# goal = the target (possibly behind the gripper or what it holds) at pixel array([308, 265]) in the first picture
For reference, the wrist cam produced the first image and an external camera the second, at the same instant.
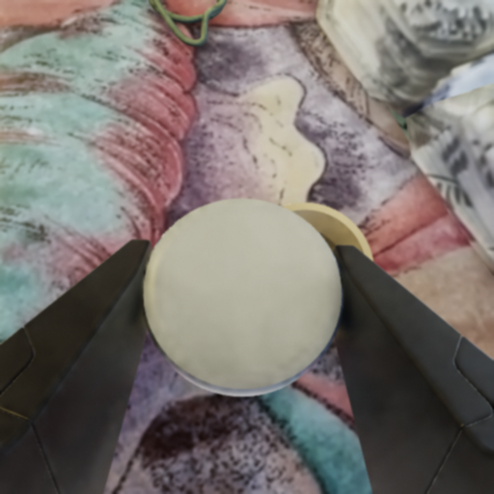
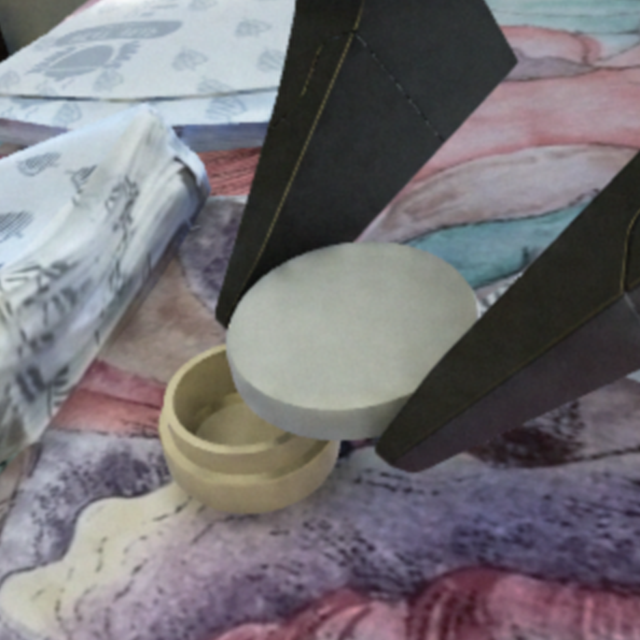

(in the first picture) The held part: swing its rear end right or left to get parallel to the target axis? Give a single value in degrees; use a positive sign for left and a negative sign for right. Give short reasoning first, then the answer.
Bottom at (242, 297)
10 mm back along its center line: (243, 282)
If it were straight, that would be at (245, 289)
The difference has a component of 1.8 px left
At about 5.31 px/mm, that's 1.8 / 5.31 = 0.3 mm
Its rear end leans asin(0.3 / 10) = 2° that way, so its bottom points right
Answer: -2

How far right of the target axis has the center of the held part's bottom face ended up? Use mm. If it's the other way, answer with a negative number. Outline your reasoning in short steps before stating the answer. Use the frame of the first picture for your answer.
Bottom at (242, 297), target at (308, 265)
Gap along the axis ≈ 16.2 mm
Pushed straight on, it lands at (237, 308)
Its miss has a component of 71.4 px left
Scale that way ≈ 4.03 px/mm
Offset = 71.4 / 4.03 = 17.7 mm
Answer: -17.7

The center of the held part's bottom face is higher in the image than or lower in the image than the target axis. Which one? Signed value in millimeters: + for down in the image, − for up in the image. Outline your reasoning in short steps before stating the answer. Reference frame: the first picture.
Bottom at (242, 297), target at (308, 265)
Gap along the axis ≈ 16.2 mm
Pushed straight on, it lands at (237, 308)
Its miss has a component of 44.1 px down in the image
Scale that way ≈ 4.0 px/mm
Offset = 44.1 / 4.0 = 11.0 mm
Answer: 11.0

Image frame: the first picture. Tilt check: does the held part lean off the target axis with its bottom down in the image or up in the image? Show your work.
Bottom at (242, 297)
10 mm back along its center line: (243, 282)
If it were straight, that would be at (245, 289)
The difference has a component of 6.3 px up in the image
At about 5.25 px/mm, that's 6.3 / 5.25 = 1.2 mm
Its rear end leans asin(1.2 / 10) = 7° that way, so its bottom points down in the image
Answer: Down
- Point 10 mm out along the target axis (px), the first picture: (317, 255)
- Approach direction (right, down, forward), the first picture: [-0.07, 0.27, 0.96]
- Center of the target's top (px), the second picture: (241, 393)
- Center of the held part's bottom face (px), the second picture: (345, 351)
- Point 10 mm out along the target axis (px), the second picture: (236, 358)
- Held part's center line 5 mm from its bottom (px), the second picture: (343, 331)
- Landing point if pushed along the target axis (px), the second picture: (343, 412)

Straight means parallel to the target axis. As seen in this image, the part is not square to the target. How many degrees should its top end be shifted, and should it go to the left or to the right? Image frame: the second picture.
4 degrees, to the right
